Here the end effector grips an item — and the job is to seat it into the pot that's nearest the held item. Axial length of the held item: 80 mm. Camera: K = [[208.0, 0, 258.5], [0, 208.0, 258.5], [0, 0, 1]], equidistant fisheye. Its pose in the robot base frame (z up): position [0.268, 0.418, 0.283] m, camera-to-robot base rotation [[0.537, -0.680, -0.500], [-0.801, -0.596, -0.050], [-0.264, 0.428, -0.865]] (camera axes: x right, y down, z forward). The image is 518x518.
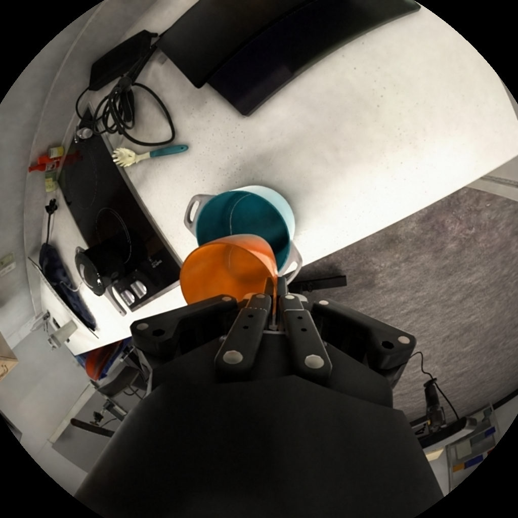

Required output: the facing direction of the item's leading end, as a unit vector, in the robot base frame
[-0.11, 0.00, -0.99]

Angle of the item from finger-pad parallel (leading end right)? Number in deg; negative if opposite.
7

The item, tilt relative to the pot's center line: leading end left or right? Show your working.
Leading end at (250, 256)
50 mm back along its center line: (236, 276)
If it were straight, that would be at (233, 280)
The difference has a component of 3.2 px right
At about 1.09 px/mm, that's 3.2 / 1.09 = 2.9 mm
Its rear end leans asin(2.9 / 50) = 3° that way, so its leading end points left
=> left

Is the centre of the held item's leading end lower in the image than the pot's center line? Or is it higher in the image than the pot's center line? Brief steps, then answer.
Leading end at (250, 256), pot at (239, 241)
Gap along the axis ≈ 11.0 mm
Pushed straight in, it lands at (253, 252)
Its miss has a component of 9.5 px down in the image
Scale that way ≈ 0.83 px/mm
Offset = 9.5 / 0.83 = 11.4 mm
=> lower

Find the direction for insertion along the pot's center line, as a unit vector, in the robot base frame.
[0.00, 0.00, -1.00]

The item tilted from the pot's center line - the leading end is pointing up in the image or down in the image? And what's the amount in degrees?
5 degrees down

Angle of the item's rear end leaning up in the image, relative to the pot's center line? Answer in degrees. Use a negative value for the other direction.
5

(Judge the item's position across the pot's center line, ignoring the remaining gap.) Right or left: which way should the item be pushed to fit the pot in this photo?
It should be pushed to the left.

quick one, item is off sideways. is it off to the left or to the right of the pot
to the right

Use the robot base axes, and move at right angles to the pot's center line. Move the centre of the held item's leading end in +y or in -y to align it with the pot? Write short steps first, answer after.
Move right ≈ -16.5 mm, along [0.56, -0.83, 0.00]
Move down in the image ≈ -11.5 mm, along [-0.83, -0.56, 0.00]
y: -16.5 × -0.83 + -11.5 × -0.56 = 20.1 mm
=> +y

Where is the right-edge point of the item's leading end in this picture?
(273, 258)

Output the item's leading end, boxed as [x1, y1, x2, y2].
[229, 233, 273, 277]

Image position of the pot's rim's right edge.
(288, 246)

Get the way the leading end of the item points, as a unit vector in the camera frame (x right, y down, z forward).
[0.21, -0.35, 0.91]

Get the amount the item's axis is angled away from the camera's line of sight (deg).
25

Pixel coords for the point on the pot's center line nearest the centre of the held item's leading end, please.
(235, 244)
